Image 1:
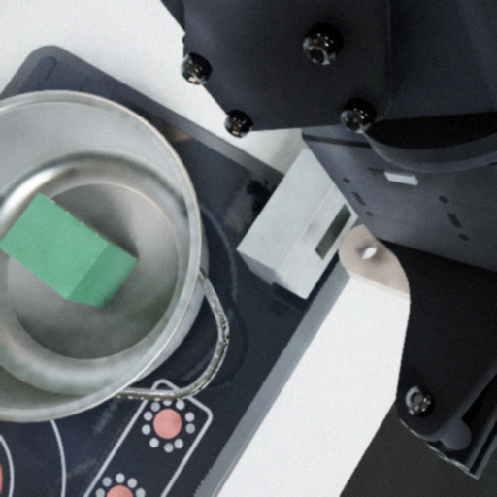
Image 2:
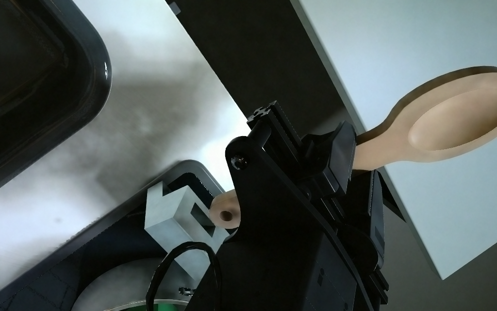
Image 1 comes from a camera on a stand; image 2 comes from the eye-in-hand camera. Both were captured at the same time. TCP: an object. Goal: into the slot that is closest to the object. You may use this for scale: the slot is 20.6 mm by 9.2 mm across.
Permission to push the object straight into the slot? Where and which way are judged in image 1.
No. Move the object 1.9 mm up in the image and 1.0 mm towards the camera. Then push it straight in.
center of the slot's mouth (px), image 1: (333, 231)
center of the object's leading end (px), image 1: (345, 242)
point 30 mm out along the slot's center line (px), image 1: (407, 264)
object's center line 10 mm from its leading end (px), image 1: (369, 253)
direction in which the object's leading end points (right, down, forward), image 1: [-0.73, -0.37, 0.57]
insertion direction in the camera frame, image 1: [-0.72, -0.38, 0.58]
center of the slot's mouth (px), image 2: (203, 220)
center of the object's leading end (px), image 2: (213, 217)
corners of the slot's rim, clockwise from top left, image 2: (194, 202), (215, 226), (212, 238), (190, 213)
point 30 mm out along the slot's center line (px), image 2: (247, 202)
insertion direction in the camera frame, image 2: [-0.83, 0.39, 0.40]
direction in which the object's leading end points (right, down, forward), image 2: [-0.83, 0.40, 0.39]
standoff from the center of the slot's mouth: 5.6 mm
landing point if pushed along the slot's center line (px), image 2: (205, 220)
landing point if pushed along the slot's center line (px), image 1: (332, 237)
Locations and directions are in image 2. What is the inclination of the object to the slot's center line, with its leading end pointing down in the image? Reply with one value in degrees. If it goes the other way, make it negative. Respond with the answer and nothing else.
1
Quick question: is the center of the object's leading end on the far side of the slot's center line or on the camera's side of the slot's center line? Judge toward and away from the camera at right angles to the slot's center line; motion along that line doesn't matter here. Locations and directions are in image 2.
far side
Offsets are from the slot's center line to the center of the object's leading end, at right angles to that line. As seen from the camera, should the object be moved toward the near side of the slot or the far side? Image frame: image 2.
near
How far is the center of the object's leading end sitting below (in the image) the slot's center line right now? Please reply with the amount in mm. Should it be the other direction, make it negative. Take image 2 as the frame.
0.5
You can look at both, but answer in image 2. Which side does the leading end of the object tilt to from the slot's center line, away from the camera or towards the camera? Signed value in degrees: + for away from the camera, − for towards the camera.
0
